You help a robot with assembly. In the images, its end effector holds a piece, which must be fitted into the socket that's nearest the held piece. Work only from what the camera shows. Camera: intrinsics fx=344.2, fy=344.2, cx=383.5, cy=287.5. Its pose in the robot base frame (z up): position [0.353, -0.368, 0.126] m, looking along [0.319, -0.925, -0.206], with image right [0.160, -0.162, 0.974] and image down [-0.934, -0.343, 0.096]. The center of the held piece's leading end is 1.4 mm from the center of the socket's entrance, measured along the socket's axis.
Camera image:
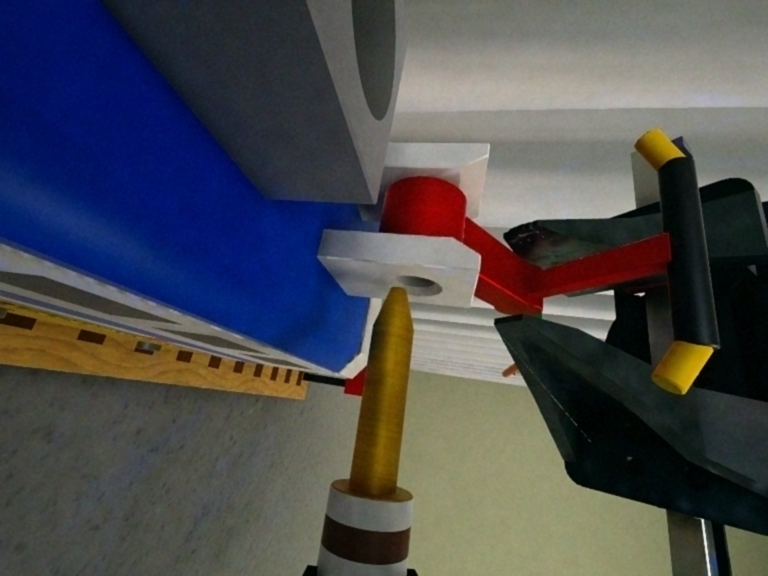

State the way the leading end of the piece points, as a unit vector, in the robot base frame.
[1.00, -0.01, -0.02]
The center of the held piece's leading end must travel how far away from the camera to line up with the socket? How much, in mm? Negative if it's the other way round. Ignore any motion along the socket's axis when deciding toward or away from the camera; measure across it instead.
0.3
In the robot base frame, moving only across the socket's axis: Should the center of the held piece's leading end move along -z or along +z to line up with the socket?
+z
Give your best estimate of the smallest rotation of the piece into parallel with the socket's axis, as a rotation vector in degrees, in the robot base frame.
[0, -3, 1]
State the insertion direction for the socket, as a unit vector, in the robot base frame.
[1.00, 0.00, 0.02]
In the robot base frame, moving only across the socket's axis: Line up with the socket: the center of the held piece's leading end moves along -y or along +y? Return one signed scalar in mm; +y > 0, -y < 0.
-0.8
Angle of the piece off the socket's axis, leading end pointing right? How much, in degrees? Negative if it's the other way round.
-2.5
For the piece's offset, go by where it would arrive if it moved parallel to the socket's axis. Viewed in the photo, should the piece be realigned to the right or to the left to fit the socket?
Right
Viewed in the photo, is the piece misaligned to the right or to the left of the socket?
Left
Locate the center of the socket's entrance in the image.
(414,285)
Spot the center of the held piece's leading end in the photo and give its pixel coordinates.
(398,289)
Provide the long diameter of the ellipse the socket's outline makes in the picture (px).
50 px
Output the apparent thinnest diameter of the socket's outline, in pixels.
17 px
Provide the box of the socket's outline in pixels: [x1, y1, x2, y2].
[389, 276, 439, 294]
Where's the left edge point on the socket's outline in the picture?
(389,281)
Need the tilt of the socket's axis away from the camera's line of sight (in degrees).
70.5°
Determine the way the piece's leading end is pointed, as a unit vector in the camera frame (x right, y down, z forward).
[0.14, -0.93, 0.33]
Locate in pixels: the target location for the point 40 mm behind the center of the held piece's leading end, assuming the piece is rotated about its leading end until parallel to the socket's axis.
(357,516)
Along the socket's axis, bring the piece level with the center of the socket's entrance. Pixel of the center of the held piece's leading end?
(399,282)
